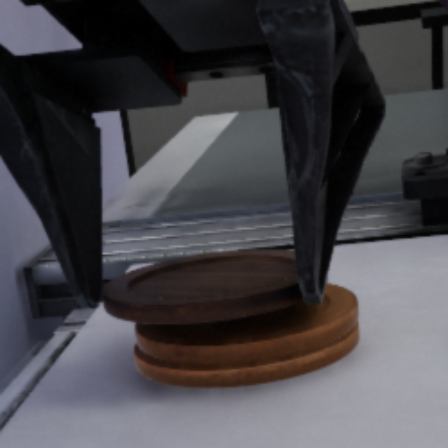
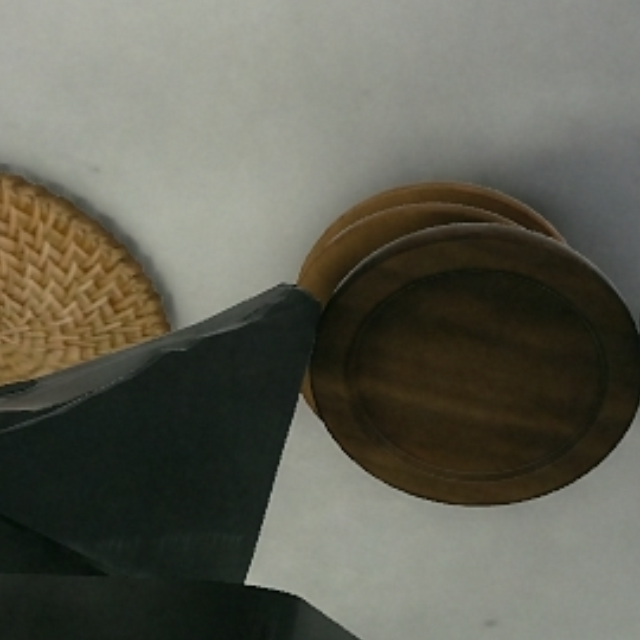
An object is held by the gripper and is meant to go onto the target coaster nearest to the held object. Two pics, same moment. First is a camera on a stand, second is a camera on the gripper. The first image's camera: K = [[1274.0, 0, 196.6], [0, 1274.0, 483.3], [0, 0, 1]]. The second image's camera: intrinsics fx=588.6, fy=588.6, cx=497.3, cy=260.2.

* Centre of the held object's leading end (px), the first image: x=215, y=293
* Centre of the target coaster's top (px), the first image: x=244, y=310
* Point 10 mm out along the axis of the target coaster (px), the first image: x=241, y=286
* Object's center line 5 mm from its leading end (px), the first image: x=214, y=281
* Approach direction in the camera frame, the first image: [0.13, 0.91, 0.39]
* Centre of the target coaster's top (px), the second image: x=440, y=357
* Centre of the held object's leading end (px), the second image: x=477, y=370
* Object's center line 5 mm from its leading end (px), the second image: x=477, y=381
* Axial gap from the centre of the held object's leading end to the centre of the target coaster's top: 7.8 mm
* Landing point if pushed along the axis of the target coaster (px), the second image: x=478, y=355
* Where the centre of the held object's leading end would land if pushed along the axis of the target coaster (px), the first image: x=218, y=312

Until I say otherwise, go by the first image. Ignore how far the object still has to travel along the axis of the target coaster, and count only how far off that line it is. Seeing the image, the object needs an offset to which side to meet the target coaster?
The right

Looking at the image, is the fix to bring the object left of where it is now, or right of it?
The fix is to bring it right.

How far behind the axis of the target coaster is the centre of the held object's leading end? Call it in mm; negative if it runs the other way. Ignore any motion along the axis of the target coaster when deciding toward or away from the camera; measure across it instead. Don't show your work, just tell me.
2.6

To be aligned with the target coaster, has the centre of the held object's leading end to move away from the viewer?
No
